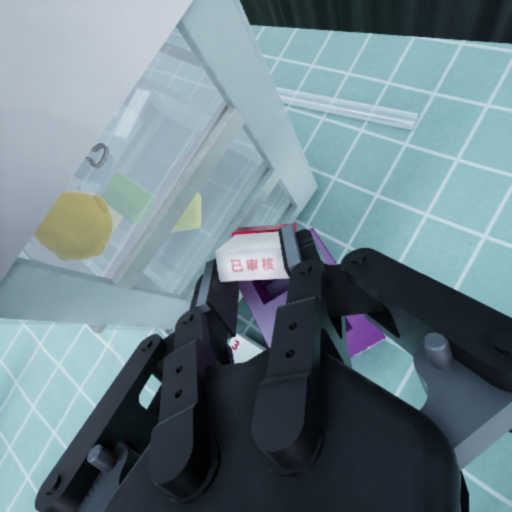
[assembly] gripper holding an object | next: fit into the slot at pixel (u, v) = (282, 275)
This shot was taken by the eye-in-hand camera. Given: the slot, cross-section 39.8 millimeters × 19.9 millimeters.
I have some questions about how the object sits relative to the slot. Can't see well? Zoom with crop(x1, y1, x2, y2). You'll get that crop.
crop(110, 120, 370, 380)
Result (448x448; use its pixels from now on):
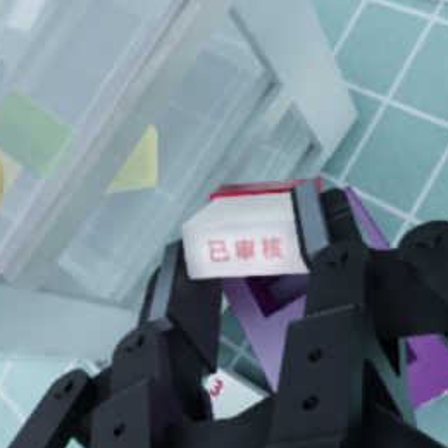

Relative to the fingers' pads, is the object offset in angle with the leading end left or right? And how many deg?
0 degrees

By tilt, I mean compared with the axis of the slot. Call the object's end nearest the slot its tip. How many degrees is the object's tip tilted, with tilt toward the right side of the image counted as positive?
-10°

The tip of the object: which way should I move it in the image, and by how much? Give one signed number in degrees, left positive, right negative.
-10°

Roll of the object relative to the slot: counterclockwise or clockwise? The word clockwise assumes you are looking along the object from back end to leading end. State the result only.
Clockwise

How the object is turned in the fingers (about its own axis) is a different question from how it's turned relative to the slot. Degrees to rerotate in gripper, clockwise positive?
-20°

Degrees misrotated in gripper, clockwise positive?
+20°

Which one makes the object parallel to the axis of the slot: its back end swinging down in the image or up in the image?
Up

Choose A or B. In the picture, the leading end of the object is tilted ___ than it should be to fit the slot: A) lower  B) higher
B

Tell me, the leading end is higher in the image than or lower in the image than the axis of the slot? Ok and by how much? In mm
Higher, 22.9 mm

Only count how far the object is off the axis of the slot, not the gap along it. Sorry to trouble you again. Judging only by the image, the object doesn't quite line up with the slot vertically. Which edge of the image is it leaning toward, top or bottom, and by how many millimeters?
Top, 22.9 mm

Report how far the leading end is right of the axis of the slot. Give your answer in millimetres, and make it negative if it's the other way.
-6.5

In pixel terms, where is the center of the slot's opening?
[297, 268]

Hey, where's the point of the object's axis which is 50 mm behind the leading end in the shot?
[252, 236]

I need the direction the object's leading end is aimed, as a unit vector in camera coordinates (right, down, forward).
[0.15, -0.23, 0.96]

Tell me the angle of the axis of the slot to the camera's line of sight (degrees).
20 degrees

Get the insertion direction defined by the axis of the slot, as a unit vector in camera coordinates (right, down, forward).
[0.35, 0.24, 0.90]

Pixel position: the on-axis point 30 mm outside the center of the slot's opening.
[271, 250]

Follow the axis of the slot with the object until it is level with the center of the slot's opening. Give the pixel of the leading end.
[279, 211]

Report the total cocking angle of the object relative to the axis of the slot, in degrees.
30 degrees
